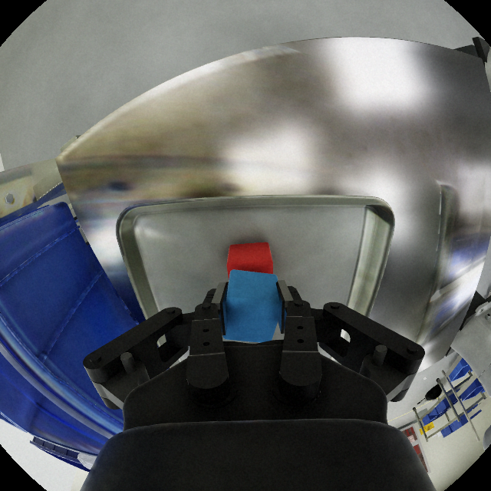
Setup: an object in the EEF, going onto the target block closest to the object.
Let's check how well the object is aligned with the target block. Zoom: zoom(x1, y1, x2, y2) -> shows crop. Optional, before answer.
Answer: zoom(180, 260, 280, 360)
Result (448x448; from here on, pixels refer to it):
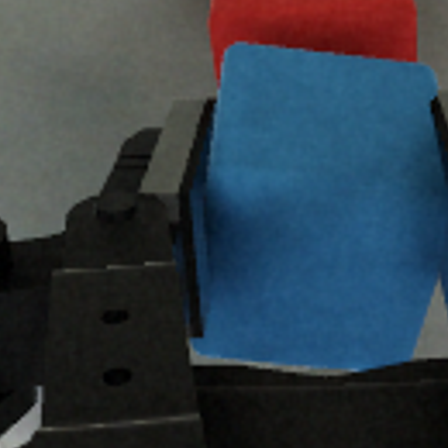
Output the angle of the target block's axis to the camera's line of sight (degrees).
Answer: 36
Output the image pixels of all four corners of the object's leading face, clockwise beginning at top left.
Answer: [227, 35], [435, 60], [392, 233], [206, 213]
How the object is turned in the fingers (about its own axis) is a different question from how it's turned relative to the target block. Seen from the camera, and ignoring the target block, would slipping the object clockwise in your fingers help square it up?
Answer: No
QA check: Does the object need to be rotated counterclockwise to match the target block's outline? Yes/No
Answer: Yes
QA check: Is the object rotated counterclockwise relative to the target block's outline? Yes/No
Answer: No
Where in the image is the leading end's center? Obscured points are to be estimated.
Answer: [315, 142]
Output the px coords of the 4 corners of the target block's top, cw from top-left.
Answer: [207, 21], [415, 6], [418, 183], [234, 196]
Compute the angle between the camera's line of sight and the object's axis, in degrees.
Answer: 36
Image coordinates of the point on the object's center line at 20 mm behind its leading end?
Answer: [316, 218]
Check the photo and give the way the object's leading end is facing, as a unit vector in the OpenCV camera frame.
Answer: [0.01, -0.41, 0.91]
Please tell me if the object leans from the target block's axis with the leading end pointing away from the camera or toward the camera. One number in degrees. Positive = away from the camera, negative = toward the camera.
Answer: +1
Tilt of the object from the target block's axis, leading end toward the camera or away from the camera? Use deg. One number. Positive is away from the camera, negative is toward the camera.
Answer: +1
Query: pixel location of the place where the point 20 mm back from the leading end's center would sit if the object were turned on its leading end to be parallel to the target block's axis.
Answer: [317, 221]
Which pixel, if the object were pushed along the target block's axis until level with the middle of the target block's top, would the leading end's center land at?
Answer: [314, 107]
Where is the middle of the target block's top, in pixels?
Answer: [319, 108]
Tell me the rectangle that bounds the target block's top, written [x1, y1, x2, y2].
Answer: [207, 6, 418, 196]
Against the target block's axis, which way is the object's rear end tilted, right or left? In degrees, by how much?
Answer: 0 degrees
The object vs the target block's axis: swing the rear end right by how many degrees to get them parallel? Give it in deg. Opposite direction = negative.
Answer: 0
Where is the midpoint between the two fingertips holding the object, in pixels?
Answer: [323, 166]
